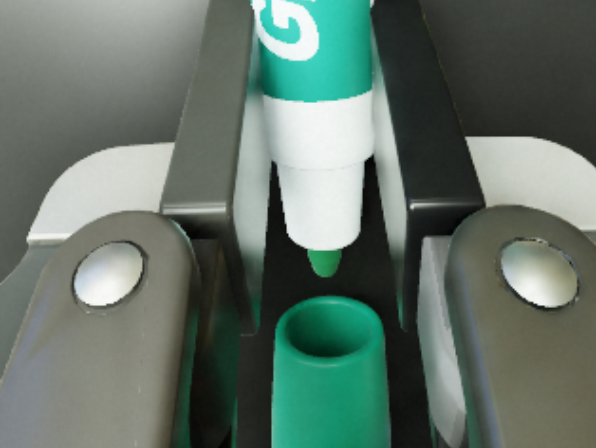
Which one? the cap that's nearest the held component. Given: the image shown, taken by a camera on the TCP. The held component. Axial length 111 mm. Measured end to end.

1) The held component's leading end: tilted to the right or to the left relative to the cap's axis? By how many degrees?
1° left

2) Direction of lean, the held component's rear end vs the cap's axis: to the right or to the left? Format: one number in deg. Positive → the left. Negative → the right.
-1

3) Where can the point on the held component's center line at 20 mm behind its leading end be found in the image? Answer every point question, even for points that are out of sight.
(319, 150)

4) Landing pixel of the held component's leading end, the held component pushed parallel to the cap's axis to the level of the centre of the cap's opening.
(328, 314)

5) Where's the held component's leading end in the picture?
(325, 271)

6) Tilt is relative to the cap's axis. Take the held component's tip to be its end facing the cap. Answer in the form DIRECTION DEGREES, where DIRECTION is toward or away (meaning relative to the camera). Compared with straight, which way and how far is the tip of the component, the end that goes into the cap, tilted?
away 5

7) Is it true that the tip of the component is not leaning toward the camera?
Yes

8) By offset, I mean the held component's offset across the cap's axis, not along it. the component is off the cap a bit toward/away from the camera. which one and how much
away, 3 mm

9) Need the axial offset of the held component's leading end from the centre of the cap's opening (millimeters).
7

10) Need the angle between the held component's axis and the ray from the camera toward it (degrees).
54

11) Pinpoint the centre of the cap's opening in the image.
(328, 327)

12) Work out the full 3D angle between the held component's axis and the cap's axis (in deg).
5
